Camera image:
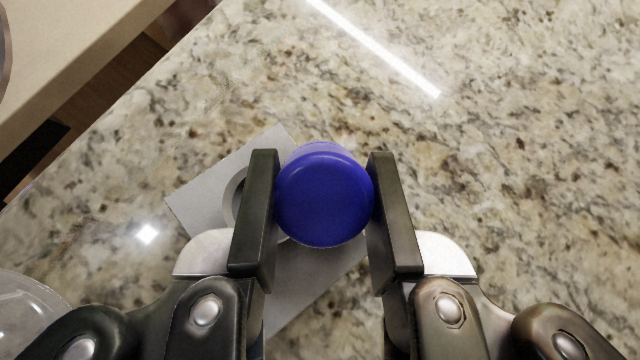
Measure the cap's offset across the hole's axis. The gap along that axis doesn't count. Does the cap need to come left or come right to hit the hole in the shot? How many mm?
Left, 20.6 mm
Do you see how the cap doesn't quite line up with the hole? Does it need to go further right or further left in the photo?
It needs to go further left.
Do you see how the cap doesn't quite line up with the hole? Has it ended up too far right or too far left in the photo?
It's ended up too far right.
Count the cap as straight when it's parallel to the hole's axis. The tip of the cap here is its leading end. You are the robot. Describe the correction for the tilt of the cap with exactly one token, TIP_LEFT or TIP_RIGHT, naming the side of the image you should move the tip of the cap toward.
TIP_LEFT
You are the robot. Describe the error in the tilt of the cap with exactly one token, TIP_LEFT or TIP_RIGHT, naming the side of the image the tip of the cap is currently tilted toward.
TIP_RIGHT
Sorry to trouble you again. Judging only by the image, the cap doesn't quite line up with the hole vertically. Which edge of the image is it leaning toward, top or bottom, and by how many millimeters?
Top, 7.6 mm
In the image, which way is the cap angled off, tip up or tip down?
Tip up
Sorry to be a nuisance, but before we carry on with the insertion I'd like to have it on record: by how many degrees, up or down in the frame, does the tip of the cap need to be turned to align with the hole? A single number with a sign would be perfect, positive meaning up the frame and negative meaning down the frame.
-28°
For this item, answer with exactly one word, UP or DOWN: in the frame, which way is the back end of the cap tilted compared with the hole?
DOWN
